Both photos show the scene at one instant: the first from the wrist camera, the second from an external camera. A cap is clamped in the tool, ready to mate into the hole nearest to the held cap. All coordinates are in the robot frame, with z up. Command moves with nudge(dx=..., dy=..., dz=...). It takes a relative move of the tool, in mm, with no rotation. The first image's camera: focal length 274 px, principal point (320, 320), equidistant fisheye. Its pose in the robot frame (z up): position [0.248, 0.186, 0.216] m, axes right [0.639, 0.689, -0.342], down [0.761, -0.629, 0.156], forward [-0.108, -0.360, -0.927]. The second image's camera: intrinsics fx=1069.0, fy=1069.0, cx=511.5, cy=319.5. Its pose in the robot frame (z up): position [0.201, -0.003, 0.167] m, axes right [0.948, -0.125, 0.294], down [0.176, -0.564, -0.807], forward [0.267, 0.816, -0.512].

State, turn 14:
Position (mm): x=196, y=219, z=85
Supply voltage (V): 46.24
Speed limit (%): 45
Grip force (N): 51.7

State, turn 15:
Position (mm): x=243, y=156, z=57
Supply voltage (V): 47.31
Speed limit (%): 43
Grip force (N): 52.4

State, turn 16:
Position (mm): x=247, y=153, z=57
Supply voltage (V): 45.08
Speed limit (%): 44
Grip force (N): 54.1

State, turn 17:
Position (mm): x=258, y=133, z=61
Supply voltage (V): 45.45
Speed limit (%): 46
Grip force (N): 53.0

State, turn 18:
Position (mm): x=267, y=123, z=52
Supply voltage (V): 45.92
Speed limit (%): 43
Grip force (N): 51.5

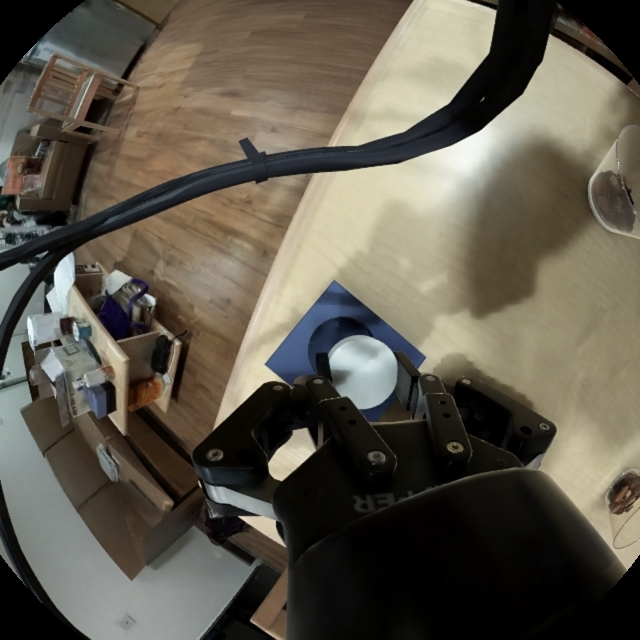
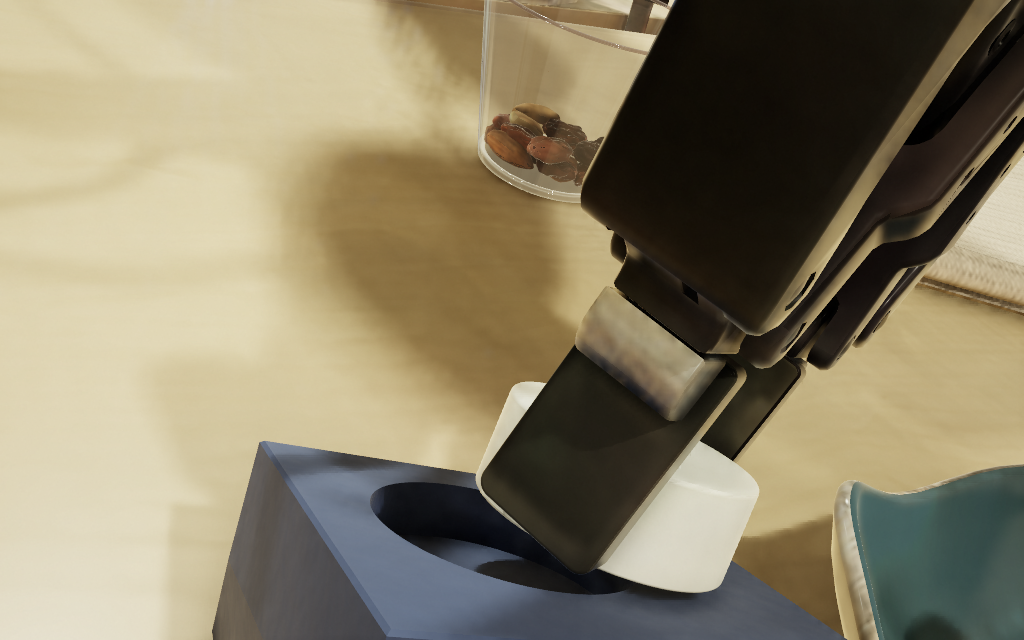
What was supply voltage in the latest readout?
45.92 V

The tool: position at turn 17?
x=258, y=133, z=61
